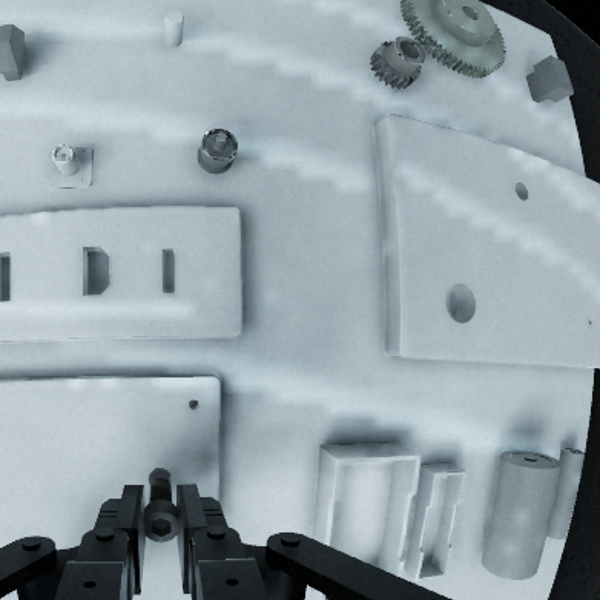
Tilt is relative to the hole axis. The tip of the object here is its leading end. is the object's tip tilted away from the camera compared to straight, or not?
no
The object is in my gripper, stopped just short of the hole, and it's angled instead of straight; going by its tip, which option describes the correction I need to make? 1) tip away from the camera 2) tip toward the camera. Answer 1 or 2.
1
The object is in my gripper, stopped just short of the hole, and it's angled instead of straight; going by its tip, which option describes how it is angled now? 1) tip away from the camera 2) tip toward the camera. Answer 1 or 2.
2
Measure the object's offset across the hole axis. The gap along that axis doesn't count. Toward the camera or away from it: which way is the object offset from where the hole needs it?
Away
